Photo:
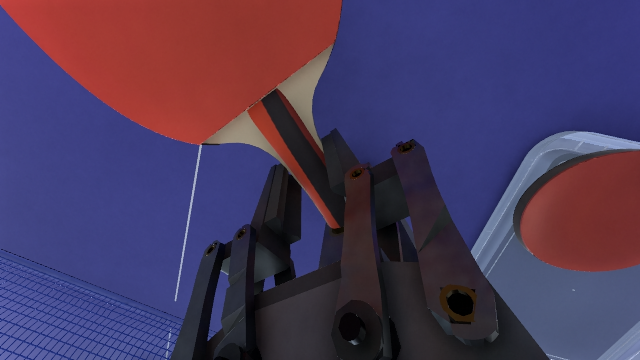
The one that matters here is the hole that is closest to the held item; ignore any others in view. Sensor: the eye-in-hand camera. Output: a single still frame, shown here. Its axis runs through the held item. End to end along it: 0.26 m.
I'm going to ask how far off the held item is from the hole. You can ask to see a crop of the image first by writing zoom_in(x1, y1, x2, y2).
zoom_in(220, 70, 410, 260)
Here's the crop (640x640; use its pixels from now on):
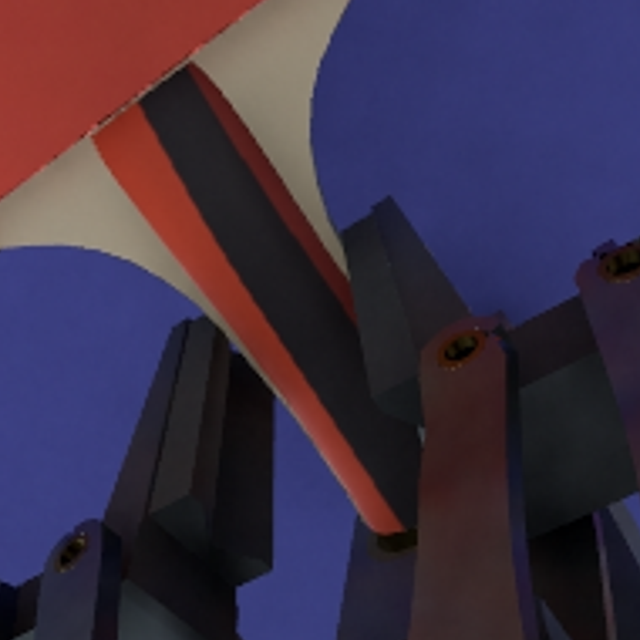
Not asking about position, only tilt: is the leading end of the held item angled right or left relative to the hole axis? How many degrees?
Left, 1 degree
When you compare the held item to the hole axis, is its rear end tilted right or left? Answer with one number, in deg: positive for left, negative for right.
-1
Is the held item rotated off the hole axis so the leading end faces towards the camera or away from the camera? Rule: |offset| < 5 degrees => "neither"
Away
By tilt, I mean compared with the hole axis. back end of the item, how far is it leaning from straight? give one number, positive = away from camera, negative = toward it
-13°
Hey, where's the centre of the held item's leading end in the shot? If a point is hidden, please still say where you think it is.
[427, 487]
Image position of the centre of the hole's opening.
[439, 502]
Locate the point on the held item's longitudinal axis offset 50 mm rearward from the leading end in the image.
[311, 327]
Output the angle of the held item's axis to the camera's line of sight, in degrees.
53 degrees
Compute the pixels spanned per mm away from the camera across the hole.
1.8
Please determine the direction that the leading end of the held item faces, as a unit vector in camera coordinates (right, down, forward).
[0.54, 0.73, 0.41]
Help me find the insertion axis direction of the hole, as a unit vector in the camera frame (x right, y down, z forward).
[0.60, 0.78, 0.19]
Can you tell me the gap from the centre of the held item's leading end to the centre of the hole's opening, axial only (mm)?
4.8 mm
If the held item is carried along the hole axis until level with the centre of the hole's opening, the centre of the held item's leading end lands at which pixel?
[439, 501]
